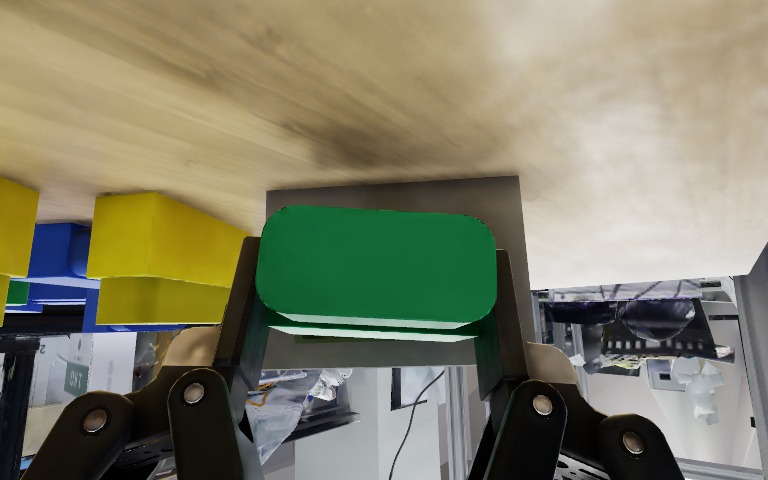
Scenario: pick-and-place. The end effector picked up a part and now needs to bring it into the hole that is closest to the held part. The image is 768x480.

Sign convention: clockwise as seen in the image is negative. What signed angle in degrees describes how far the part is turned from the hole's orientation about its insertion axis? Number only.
-4

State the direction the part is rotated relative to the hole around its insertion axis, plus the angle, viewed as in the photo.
clockwise, 4°

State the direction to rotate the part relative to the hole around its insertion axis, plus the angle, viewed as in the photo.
counterclockwise, 4°

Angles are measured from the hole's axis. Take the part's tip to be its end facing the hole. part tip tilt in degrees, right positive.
-8

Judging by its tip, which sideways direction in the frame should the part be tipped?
Right

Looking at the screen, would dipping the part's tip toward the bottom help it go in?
No

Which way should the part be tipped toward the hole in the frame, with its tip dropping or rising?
rising
